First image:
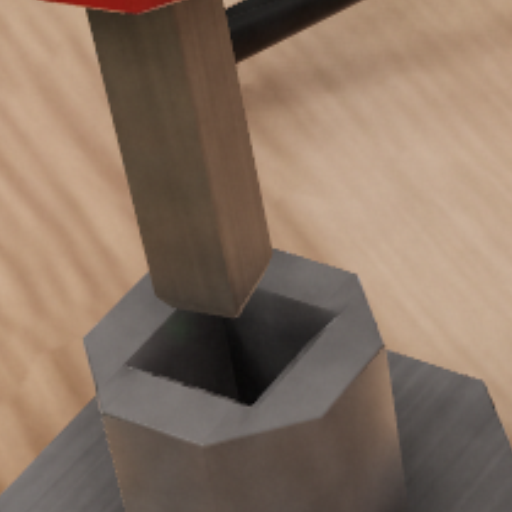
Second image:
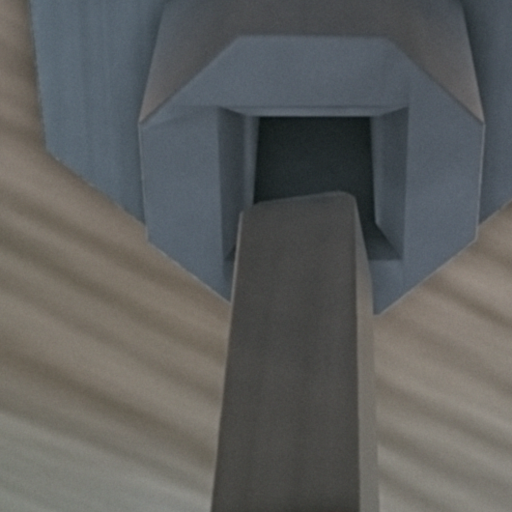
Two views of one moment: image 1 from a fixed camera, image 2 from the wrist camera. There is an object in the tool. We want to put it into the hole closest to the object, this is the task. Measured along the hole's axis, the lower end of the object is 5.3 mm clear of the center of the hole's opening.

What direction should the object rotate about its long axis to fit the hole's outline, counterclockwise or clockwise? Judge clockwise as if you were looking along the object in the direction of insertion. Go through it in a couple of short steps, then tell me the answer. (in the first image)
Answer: Across its leading end, its midline runs from (178, 285) to (258, 298)
Matched to the hole, that would run from (182, 280) to (254, 303)
So it's rolled about 10° counterclockwise
So: Clockwise

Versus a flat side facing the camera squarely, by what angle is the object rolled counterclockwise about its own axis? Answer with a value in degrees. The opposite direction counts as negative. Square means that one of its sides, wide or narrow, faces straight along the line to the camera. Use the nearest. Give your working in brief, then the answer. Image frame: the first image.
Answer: Across its leading end, its midline runs from (178, 285) to (258, 298)
Square to the camera, that would run from (175, 300) to (261, 283)
So it's rolled about 31° clockwise
So: -31

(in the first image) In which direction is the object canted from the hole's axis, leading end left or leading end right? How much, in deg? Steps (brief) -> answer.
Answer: Leading end at (218, 292)
20 mm back along its center line: (175, 97)
If it were straight, that would be at (179, 95)
The difference has a component of 3.9 px left
At about 13.08 px/mm, that's 3.9 / 13.08 = 0.3 mm
Its tail end leans asin(0.3 / 20) = 1° that way, so its leading end points right
So: 1° right

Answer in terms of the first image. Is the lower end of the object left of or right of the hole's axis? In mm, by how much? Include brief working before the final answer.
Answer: Leading end at (218, 292), hole at (232, 339)
Gap along the axis ≈ 5.3 mm
Pushed straight in, it lands at (227, 339)
Its miss has a component of 4.8 px left
Scale that way ≈ 12.02 px/mm
Offset = 4.8 / 12.02 = 0.4 mm
So: 0.4 mm left
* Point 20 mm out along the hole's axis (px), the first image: (195, 149)
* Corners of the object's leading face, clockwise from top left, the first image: (196, 258), (274, 271), (241, 326), (161, 313)
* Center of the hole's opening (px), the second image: (313, 185)
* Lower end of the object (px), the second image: (307, 230)
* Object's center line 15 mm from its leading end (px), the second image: (303, 379)
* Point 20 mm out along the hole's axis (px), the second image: (311, 371)
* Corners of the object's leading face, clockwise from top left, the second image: (244, 195), (350, 179), (368, 264), (266, 279)
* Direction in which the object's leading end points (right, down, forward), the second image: [-0.07, -0.52, 0.85]
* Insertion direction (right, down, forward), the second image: [-0.08, -0.51, 0.86]
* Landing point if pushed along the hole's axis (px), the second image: (308, 187)

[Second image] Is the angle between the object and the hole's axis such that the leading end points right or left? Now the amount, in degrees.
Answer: 0°

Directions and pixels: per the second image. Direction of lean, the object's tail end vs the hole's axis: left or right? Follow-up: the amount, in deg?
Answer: 0°

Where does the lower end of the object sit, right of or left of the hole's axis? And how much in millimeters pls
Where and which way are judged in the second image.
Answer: 0.4 mm left
